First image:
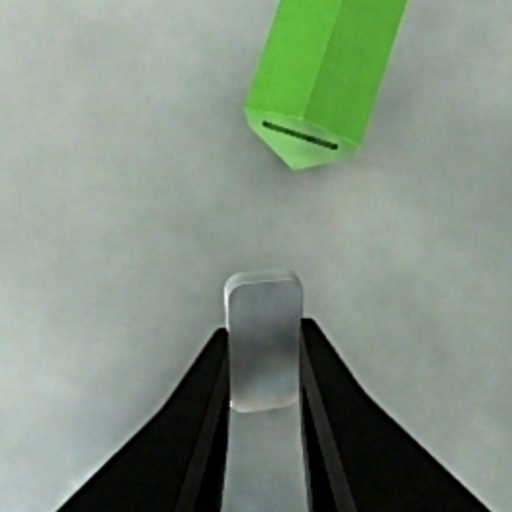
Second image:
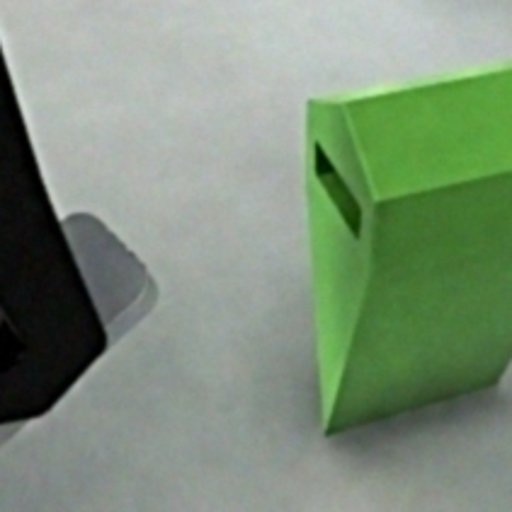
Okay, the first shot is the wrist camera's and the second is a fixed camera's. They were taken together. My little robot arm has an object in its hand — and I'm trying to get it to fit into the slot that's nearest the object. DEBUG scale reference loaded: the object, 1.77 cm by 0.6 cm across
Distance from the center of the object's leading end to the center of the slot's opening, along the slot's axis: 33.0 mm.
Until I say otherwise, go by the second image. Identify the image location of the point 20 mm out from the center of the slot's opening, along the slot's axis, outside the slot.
(210, 218)
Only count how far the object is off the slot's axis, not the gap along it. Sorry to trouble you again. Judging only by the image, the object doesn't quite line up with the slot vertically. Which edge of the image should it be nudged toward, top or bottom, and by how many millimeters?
Top, 1 mm
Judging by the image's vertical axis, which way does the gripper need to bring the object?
Up
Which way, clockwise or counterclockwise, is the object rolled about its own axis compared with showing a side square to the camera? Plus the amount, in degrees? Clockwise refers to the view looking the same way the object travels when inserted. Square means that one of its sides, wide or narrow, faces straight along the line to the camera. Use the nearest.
31° counterclockwise
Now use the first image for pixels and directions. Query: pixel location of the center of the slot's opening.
(299, 135)
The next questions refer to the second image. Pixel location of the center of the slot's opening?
(336, 189)
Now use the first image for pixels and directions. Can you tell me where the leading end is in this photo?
(263, 274)
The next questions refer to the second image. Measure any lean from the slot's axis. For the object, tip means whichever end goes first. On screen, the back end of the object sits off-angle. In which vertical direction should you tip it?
Up
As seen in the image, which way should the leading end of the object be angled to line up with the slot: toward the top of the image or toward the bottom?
bottom
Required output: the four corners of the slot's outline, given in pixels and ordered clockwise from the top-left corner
(315, 138), (361, 208), (359, 243), (314, 173)
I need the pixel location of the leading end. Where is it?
(126, 247)
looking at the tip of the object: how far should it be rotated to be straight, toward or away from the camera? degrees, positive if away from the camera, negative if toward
+3°
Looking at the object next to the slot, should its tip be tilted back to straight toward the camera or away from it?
Its tip should be tilted back away from the camera.
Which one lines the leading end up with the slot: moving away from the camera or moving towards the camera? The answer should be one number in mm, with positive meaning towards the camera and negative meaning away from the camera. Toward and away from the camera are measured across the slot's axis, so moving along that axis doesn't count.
-2
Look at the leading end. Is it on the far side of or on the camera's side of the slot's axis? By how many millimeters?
2 mm to the camera's side
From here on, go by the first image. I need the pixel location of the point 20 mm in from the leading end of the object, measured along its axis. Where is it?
(264, 348)
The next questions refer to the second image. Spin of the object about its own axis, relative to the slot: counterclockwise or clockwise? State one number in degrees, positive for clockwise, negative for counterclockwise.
+16
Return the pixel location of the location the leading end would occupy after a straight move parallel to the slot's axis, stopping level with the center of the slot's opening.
(342, 198)
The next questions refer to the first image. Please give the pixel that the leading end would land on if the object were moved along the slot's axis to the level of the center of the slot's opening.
(309, 138)
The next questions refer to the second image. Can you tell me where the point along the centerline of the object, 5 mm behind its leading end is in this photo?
(100, 271)
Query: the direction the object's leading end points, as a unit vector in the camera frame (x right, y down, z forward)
[0.72, -0.68, 0.11]
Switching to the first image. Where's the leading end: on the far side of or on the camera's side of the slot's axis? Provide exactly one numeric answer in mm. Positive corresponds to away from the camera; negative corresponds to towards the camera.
0
